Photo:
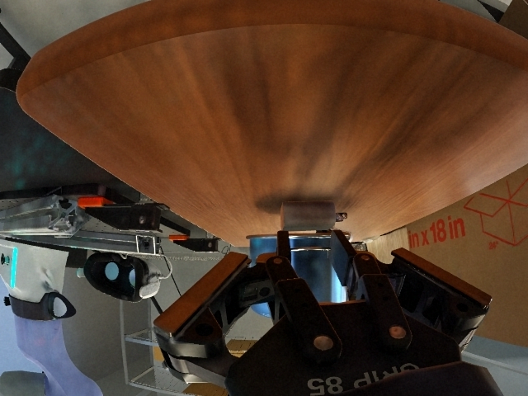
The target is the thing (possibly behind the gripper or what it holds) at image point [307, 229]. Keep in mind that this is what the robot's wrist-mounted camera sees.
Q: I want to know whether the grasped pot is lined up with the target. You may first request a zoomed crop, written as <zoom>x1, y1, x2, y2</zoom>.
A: <zoom>220, 160, 390, 330</zoom>
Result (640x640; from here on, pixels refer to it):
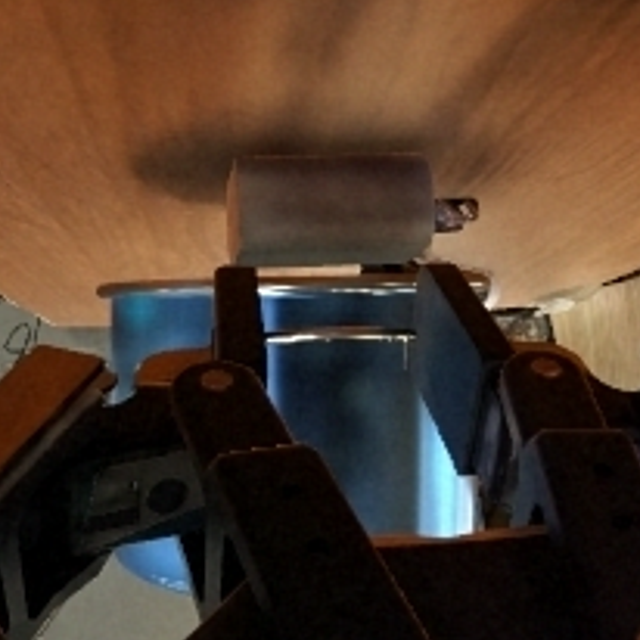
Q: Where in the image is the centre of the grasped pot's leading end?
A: [293, 283]
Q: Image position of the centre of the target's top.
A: [327, 259]
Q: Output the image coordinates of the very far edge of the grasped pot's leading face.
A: [297, 289]
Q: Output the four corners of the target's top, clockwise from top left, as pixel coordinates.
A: [237, 252], [435, 245], [404, 265], [228, 271]
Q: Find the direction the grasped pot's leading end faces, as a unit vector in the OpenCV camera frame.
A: [0.00, -0.98, 0.19]
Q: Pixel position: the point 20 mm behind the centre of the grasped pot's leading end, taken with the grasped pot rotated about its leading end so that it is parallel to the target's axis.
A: [296, 364]
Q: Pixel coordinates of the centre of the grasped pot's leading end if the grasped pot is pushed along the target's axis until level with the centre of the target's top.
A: [292, 260]
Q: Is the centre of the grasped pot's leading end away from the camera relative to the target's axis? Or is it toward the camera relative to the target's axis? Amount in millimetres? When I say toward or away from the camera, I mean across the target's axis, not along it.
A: Can't tell exactly from this view: somewhere between 14 mm toward and 7 mm away. I'd look again from closer, or from another side.
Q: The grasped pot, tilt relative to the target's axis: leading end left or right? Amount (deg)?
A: 2.0 degrees right
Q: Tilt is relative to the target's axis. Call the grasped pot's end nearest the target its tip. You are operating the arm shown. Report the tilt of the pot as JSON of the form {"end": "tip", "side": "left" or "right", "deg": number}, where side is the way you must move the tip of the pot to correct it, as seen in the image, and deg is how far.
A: {"end": "tip", "side": "left", "deg": 2.0}
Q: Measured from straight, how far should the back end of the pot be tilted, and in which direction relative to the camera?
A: 5.7°, toward the camera
